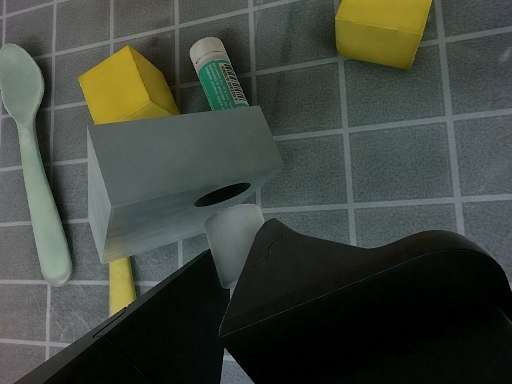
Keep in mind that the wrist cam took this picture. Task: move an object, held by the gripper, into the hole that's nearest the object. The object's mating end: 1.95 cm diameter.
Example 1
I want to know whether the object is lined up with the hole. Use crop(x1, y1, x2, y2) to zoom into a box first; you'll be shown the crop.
crop(150, 170, 300, 320)
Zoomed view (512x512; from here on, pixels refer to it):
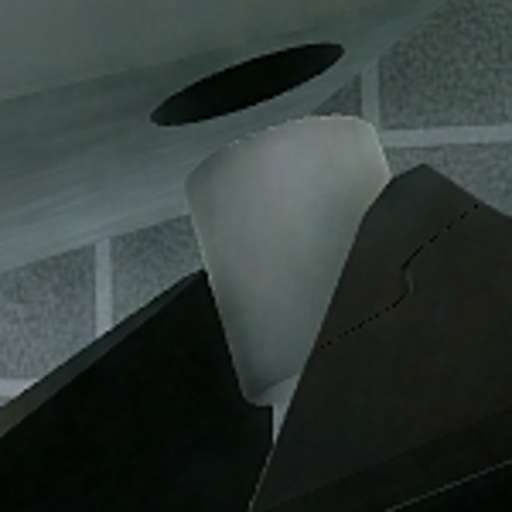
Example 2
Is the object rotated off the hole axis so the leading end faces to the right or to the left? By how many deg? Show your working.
Leading end at (279, 160)
10 mm back along its center line: (309, 257)
If it were straight, that would be at (315, 257)
The difference has a component of 5.5 px to the left
At about 10.65 px/mm, that's 5.5 / 10.65 = 0.5 mm
Its rear end leans asin(0.5 / 10) = 3° that way, so its leading end points to the right
Final answer: 3 deg right
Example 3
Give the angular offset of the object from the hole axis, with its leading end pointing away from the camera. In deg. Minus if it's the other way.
10
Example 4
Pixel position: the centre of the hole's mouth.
(248, 85)
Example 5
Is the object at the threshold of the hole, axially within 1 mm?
no
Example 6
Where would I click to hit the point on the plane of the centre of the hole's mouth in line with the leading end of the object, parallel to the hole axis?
(248, 75)
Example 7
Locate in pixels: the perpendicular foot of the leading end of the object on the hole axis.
(278, 167)
